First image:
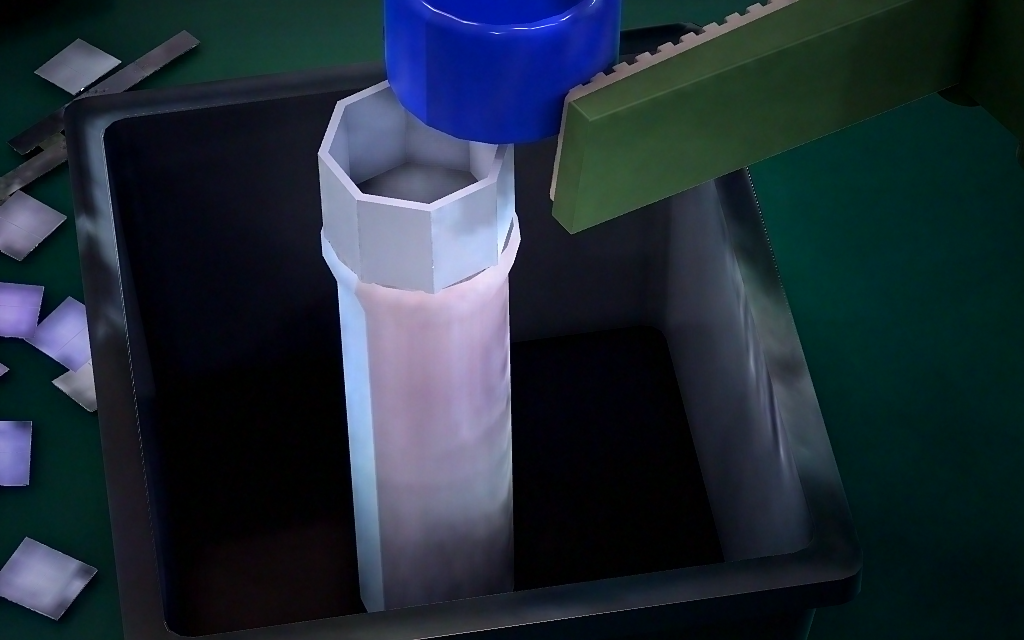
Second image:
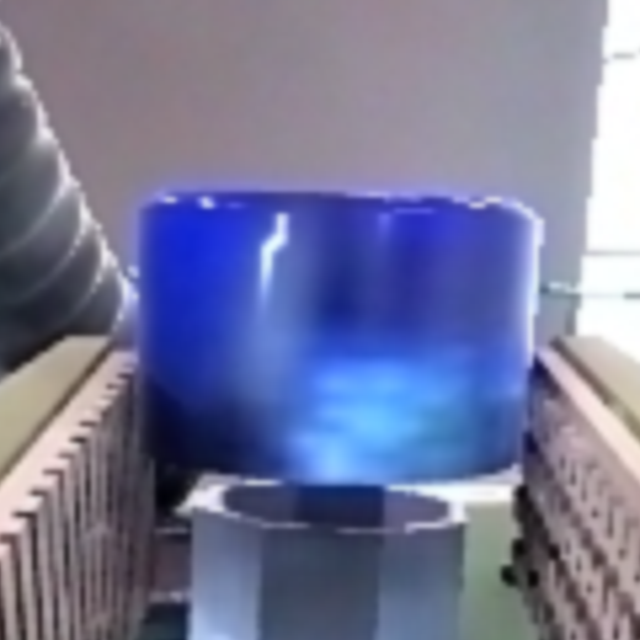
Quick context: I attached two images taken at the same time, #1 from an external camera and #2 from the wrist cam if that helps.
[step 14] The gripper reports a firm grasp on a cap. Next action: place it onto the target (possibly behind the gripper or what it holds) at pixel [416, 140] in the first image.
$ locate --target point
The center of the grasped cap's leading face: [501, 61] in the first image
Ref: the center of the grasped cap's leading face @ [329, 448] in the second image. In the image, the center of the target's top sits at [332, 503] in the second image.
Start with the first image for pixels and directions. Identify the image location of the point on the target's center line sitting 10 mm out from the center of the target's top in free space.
[413, 92]
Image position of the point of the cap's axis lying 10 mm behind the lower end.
[502, 11]
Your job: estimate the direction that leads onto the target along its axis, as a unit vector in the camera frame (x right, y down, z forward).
[0.01, 0.67, 0.74]
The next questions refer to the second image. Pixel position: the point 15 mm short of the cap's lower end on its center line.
[335, 276]
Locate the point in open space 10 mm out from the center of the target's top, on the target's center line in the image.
[337, 405]
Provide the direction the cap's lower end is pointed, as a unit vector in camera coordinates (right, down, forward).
[-0.03, 0.97, 0.26]
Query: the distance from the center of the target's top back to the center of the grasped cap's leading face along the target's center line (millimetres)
7.8
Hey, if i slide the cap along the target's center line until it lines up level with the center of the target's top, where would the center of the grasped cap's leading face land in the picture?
[325, 533]
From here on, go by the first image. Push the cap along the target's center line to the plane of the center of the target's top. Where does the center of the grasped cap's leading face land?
[502, 99]
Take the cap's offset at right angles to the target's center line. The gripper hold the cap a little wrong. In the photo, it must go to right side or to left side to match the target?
Left side
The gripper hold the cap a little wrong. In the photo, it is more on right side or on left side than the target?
Right side
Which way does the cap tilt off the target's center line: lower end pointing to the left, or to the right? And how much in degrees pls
1° left
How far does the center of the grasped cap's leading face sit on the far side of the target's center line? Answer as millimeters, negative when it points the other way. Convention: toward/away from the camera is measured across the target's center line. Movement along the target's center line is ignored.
+8.0
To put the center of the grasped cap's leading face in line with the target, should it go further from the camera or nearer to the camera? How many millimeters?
8.0 mm nearer
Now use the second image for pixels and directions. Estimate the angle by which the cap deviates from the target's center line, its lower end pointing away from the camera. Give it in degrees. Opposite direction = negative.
+1
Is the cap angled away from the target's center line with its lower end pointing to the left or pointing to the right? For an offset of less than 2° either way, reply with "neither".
neither
